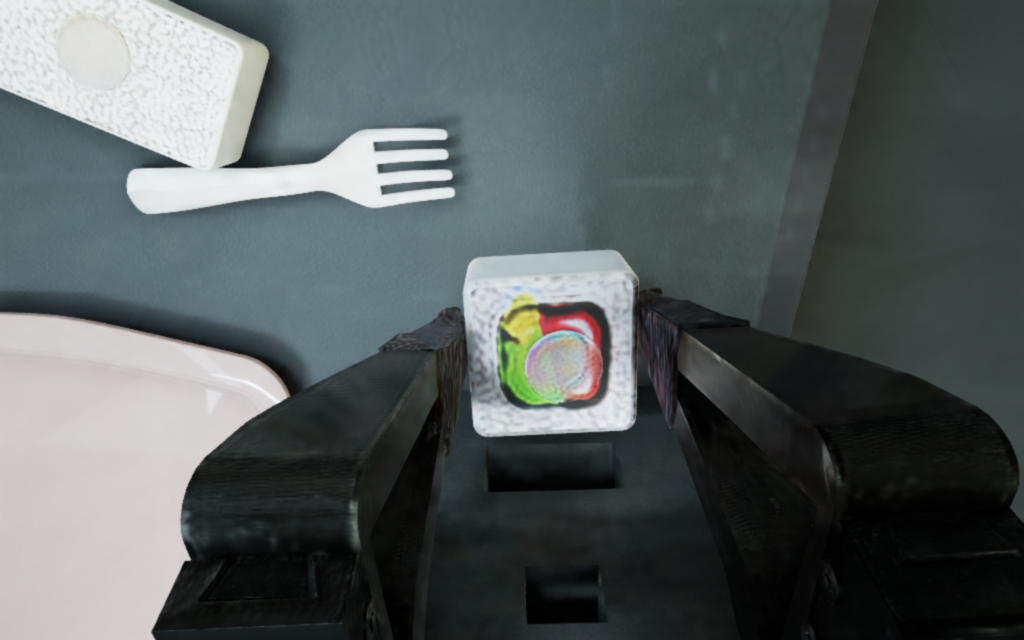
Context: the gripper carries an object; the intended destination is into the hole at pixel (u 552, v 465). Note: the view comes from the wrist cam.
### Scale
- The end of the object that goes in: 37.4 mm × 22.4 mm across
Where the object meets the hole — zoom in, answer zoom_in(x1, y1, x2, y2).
zoom_in(210, 50, 800, 640)
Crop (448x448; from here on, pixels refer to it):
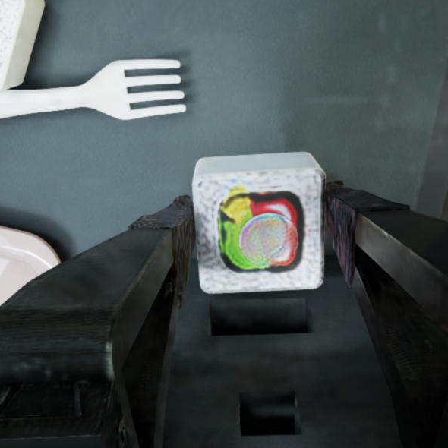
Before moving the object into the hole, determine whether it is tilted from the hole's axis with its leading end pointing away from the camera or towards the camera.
towards
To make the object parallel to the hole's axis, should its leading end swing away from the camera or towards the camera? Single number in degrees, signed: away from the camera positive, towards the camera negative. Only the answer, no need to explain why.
3
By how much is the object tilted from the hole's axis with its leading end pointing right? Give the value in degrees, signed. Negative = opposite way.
1
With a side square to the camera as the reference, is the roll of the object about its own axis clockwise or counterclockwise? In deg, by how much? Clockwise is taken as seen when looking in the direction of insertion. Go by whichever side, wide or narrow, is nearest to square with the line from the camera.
3° counterclockwise
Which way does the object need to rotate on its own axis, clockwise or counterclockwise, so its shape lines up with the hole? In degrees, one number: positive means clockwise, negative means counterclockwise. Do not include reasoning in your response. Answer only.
1
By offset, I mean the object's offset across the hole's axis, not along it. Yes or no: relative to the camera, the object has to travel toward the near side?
No
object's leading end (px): (260, 277)
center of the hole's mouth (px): (260, 315)
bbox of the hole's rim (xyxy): [207, 297, 316, 335]
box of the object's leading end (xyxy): [202, 261, 322, 296]
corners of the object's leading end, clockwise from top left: (204, 266), (311, 261), (322, 290), (202, 296)
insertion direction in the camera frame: [0.03, 0.93, 0.36]
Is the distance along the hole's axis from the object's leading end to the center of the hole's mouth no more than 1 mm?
no
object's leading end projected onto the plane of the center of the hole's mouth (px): (260, 346)
